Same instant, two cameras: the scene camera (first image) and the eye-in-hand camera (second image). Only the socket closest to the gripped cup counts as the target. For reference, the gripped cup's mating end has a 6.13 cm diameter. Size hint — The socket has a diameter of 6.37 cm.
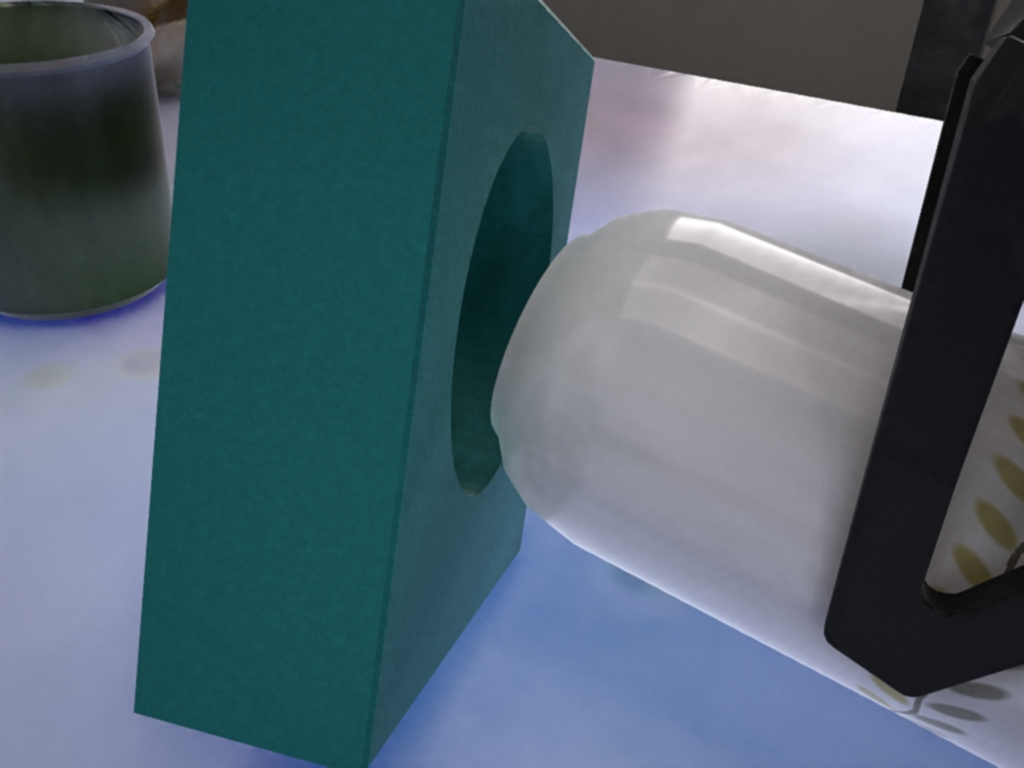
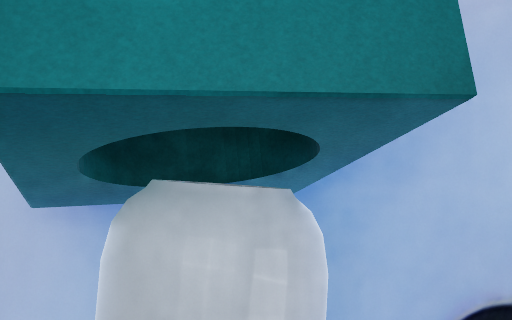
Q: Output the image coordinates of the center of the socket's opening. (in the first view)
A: (508, 315)
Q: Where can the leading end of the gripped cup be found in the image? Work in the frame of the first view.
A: (542, 335)
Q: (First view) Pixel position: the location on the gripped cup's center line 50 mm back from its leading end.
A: (808, 456)
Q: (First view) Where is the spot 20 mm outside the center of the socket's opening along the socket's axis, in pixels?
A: (622, 334)
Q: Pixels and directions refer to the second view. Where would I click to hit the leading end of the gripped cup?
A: (221, 184)
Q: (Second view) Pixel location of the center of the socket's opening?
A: (201, 163)
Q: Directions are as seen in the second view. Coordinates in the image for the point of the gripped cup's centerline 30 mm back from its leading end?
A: (214, 293)
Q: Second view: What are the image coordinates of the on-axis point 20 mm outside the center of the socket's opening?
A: (207, 237)
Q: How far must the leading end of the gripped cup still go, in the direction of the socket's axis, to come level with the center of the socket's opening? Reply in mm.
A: 5.4 mm
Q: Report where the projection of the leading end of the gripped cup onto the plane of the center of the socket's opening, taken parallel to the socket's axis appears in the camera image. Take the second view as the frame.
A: (220, 165)
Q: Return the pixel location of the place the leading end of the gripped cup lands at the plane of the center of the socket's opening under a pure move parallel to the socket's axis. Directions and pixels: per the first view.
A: (513, 330)
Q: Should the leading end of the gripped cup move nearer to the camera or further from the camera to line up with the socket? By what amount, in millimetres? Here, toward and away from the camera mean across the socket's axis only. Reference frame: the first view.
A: Nearer, 6.2 mm
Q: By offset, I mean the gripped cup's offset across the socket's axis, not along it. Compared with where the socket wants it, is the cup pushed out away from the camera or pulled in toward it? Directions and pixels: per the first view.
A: Pushed out
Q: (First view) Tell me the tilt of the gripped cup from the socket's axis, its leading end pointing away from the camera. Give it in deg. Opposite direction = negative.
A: +4.1
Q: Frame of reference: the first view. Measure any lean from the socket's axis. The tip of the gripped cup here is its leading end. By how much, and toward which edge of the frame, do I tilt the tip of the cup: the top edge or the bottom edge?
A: 14.1° toward the bottom edge
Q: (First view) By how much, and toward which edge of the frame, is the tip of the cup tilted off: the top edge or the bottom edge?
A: 14.1° toward the top edge
